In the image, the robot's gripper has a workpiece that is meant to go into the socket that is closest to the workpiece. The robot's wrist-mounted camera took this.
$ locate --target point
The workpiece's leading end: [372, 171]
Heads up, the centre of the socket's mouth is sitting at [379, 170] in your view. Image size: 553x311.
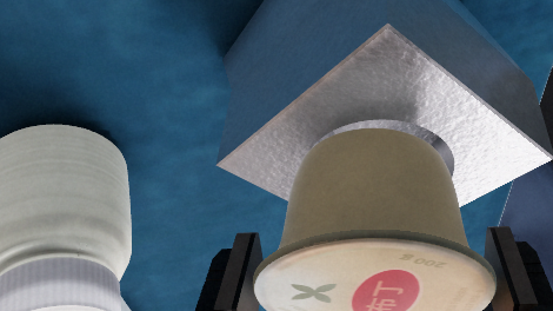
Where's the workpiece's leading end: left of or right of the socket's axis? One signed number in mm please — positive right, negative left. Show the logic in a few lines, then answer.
Leading end at [372, 171], socket at [379, 170]
Gap along the axis ≈ 16.3 mm
Pushed straight in, it lands at [371, 138]
Its miss has a component of 7.1 px left
Scale that way ≈ 2.44 px/mm
Offset = 7.1 / 2.44 = 2.9 mm
So: -2.9
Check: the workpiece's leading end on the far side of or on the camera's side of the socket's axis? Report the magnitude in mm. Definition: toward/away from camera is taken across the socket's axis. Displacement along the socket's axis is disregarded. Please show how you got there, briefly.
Leading end at [372, 171], socket at [379, 170]
Gap along the axis ≈ 16.3 mm
Pushed straight in, it lands at [371, 138]
Its miss has a component of 32.3 px towards the camera
Scale that way ≈ 1.55 px/mm
Offset = 32.3 / 1.55 = 20.8 mm
So: camera's side, 20.8 mm
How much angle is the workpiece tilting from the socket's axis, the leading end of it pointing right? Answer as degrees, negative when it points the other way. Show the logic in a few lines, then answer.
Leading end at [372, 171]
50 mm back along its center line: [373, 297]
If it were straight, that would be at [374, 294]
The difference has a component of 1.1 px left
At about 3.12 px/mm, that's 1.1 / 3.12 = 0.4 mm
Its tail end leans asin(0.4 / 50) = 0° that way
So: 0
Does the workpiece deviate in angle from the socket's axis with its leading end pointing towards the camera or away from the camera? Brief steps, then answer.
Leading end at [372, 171]
50 mm back along its center line: [373, 297]
If it were straight, that would be at [374, 294]
The difference has a component of 2.4 px away from the camera
At about 1.38 px/mm, that's 2.4 / 1.38 = 1.7 mm
Its tail end leans asin(1.7 / 50) = 2° that way, so its leading end points towards the camera
So: towards
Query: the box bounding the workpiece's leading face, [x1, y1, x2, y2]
[301, 125, 443, 208]
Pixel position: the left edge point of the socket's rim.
[305, 172]
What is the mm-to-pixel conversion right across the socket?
2.4
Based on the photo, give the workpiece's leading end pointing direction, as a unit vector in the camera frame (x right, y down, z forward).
[0.01, -0.79, 0.61]
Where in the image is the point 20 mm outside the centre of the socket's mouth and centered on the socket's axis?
[380, 210]
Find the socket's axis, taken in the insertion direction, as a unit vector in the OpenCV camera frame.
[0.01, -0.77, 0.64]
